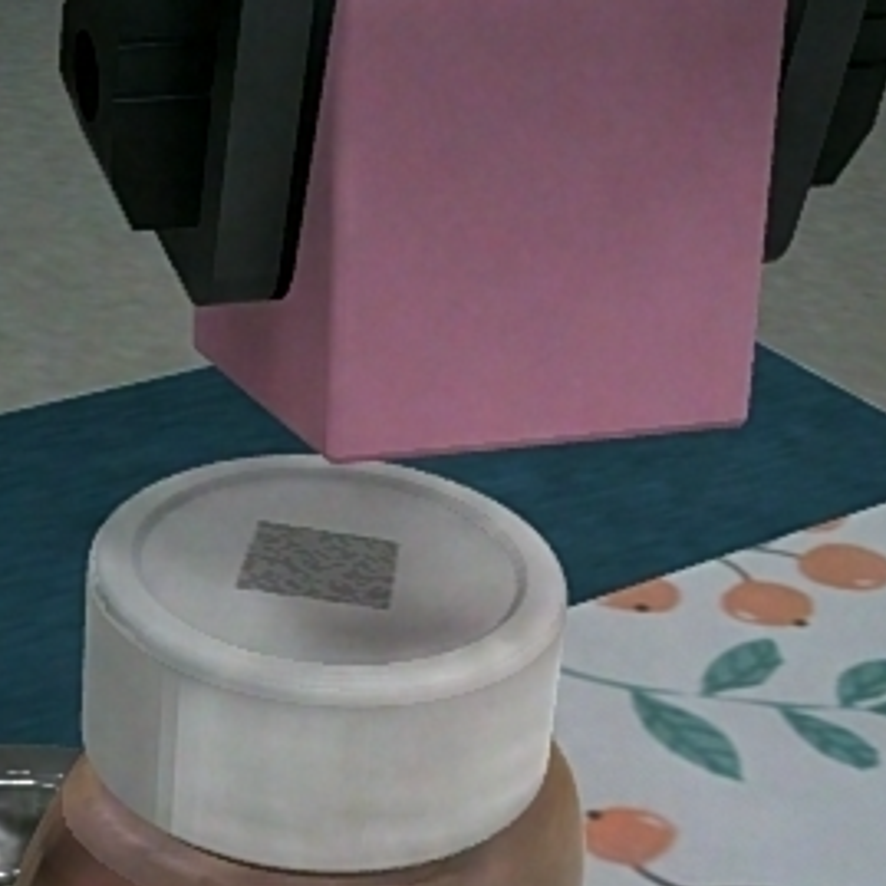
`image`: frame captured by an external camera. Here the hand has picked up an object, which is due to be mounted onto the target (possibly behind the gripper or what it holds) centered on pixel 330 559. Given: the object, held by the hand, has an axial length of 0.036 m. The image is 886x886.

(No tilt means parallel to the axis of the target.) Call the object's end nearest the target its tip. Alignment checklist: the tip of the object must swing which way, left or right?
left
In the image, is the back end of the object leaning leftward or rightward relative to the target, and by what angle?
Leftward, 4°
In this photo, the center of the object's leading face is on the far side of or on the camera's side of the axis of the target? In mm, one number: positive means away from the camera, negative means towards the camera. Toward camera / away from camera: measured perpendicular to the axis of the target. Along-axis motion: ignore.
-2.6
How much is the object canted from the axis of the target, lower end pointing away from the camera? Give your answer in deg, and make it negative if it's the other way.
-9
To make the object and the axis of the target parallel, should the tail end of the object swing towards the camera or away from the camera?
Towards
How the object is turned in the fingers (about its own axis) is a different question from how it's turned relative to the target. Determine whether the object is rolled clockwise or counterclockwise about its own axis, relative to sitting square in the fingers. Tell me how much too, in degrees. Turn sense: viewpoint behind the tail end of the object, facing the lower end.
0°
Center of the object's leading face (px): (464, 387)
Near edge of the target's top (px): (312, 687)
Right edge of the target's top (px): (569, 582)
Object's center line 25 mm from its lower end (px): (478, 65)
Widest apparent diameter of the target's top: 476 px
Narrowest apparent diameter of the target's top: 235 px
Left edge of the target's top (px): (90, 535)
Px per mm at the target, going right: 11.8
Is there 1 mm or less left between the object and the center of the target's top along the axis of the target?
No
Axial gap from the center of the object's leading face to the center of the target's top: 18.2 mm
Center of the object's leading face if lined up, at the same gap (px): (346, 362)
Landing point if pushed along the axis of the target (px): (441, 585)
